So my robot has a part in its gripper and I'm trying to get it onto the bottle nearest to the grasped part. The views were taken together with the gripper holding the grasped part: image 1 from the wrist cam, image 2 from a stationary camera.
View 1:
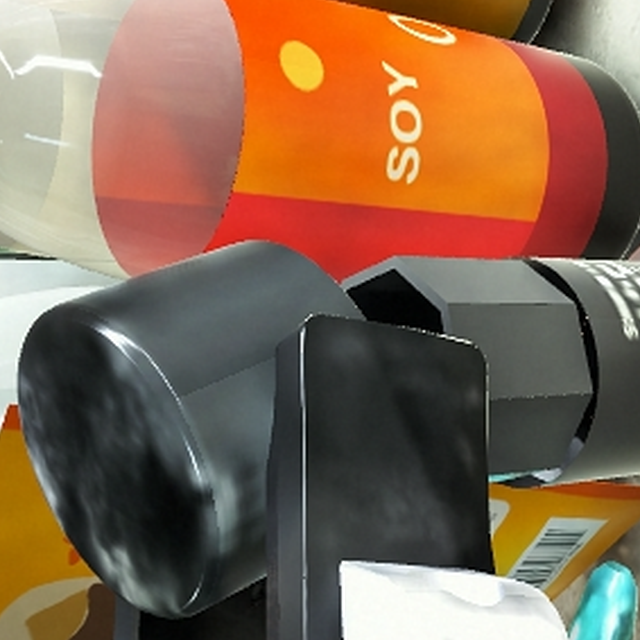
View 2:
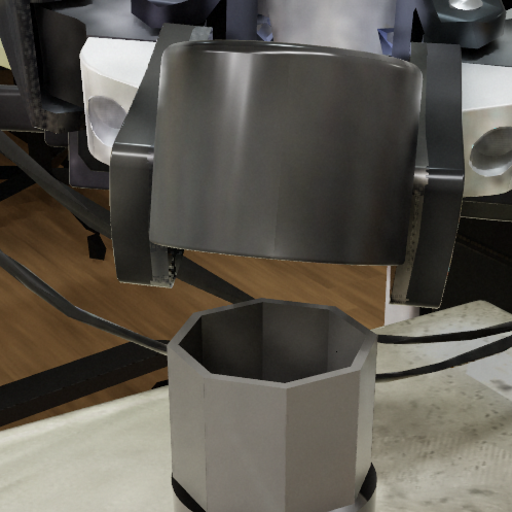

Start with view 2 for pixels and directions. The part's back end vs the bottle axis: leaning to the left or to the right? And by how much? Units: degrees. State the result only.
right, 5 deg
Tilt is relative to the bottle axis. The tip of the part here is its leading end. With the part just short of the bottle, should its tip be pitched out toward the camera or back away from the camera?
Back away from the camera
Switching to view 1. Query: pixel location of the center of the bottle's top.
(384,376)
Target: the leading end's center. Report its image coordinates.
(294,382)
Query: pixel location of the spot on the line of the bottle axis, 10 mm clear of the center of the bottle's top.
(313,379)
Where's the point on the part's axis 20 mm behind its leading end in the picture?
(142,452)
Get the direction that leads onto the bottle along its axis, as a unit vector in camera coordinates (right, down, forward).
[0.75, 0.05, 0.66]
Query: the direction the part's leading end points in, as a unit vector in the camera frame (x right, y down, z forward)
[0.66, -0.26, 0.71]
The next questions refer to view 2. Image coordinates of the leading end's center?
(276,253)
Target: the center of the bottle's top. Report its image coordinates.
(272,339)
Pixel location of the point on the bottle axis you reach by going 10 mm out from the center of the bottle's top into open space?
(273,270)
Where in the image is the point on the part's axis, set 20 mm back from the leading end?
(291,93)
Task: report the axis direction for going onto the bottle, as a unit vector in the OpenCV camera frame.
[0.00, 0.85, 0.53]
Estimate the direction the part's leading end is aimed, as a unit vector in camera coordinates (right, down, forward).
[-0.09, 0.97, 0.24]
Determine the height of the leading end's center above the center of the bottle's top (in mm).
12.2 mm
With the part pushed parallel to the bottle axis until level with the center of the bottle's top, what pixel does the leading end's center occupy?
(275,339)
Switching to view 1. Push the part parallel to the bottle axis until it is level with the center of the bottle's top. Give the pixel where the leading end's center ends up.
(382,378)
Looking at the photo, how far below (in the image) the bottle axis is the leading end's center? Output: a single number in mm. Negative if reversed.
0.2
